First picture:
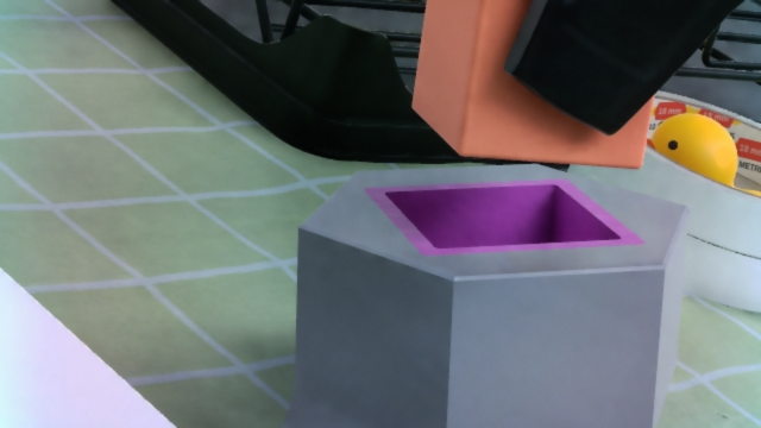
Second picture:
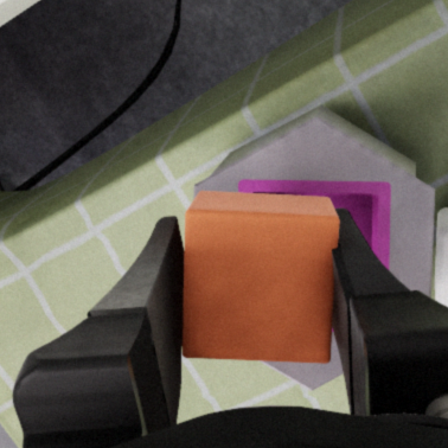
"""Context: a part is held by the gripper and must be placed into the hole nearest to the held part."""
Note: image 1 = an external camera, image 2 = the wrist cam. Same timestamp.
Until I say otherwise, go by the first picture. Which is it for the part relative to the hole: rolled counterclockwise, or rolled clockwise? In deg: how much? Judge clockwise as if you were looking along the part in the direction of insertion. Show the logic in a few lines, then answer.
Across its leading end, its midline runs from (432, 132) to (610, 146)
Matched to the hole, that would run from (433, 133) to (609, 145)
So it's rolled about 2° clockwise
Answer: Clockwise, 2 degrees
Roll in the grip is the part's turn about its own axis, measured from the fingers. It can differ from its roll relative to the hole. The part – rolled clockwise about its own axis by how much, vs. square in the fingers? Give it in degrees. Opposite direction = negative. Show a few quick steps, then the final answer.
Across its leading end, its midline runs from (432, 132) to (610, 146)
Square in the fingers, that would run from (436, 135) to (605, 143)
So it's rolled about 7° clockwise
Answer: 7
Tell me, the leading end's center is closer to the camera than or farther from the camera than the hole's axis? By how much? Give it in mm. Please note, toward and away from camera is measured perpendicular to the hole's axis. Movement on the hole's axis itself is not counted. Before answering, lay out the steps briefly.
Leading end at (522, 139), hole at (499, 214)
Gap along the axis ≈ 19.4 mm
Pushed straight in, it lands at (517, 238)
Its miss has a component of 22.5 px closer to the camera
Scale that way ≈ 1.54 px/mm
Offset = 22.5 / 1.54 = 14.6 mm
Answer: Closer, 14.6 mm
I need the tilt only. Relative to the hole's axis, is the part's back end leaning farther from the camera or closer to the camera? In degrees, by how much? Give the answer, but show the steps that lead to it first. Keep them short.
If it were straight, the part would be seen about 75° from end-on
It's seen about 77° from end-on
Its back end leans 77 - 75 = 2° farther from the camera, so its leading end points closer to the camera
Answer: Farther, 2 degrees
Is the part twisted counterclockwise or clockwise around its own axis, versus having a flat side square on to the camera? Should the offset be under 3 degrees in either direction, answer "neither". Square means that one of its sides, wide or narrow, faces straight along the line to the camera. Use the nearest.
Counterclockwise
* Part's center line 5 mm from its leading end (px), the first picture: (526, 113)
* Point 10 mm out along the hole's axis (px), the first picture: (502, 166)
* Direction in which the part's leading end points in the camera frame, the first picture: [-0.13, 0.95, 0.27]
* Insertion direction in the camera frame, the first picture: [-0.03, 0.95, 0.29]
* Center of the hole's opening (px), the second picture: (313, 256)
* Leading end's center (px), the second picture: (262, 257)
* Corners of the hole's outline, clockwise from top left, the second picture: (250, 191), (379, 194), (375, 320), (249, 319)
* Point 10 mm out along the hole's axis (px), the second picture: (315, 260)
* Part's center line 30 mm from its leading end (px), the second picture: (260, 283)
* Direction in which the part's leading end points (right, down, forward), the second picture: [-0.04, -0.23, 0.97]
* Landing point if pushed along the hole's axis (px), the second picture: (262, 251)
